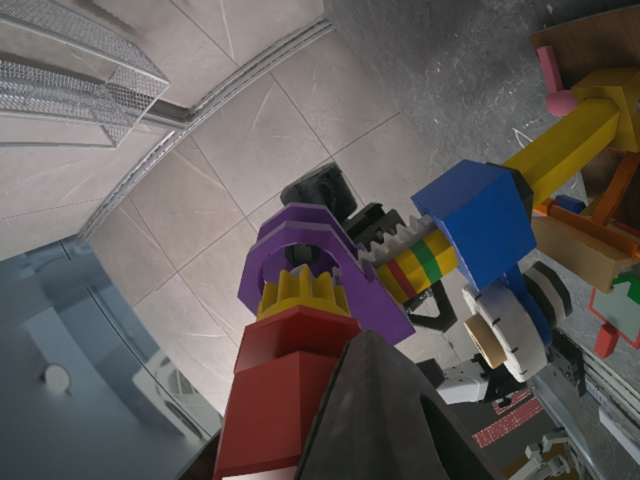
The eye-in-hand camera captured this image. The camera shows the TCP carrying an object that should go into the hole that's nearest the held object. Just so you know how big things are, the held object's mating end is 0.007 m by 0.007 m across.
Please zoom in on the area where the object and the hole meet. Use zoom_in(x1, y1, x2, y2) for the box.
zoom_in(240, 200, 340, 300)
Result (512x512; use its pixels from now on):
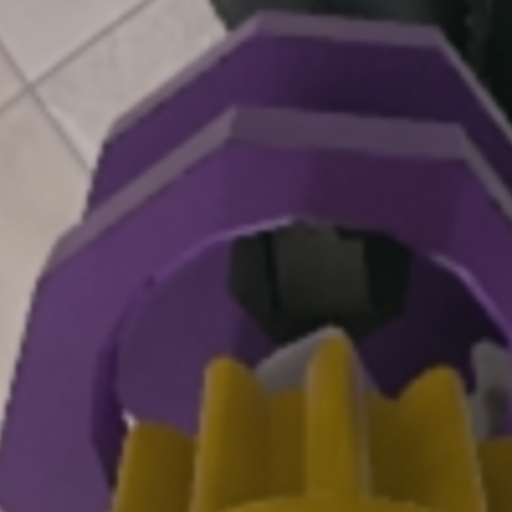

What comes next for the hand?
Roll the object 21° clockwise, as seen from its back end. Then push it straight in.

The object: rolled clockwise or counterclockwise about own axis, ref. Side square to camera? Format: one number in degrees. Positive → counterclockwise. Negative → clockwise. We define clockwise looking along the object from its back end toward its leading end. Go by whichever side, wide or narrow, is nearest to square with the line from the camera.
26

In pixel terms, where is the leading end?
[319, 361]

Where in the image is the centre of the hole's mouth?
[320, 267]

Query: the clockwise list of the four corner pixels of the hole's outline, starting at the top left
[268, 228], [361, 219], [370, 305], [279, 313]

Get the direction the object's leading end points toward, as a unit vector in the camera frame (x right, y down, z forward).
[-0.06, -0.37, 0.93]

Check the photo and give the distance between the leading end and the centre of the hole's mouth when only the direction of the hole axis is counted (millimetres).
17.3

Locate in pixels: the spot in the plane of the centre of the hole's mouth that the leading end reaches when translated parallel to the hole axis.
[323, 271]

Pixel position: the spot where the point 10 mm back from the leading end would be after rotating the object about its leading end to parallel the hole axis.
[316, 425]

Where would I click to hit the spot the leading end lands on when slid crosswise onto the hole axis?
[315, 356]
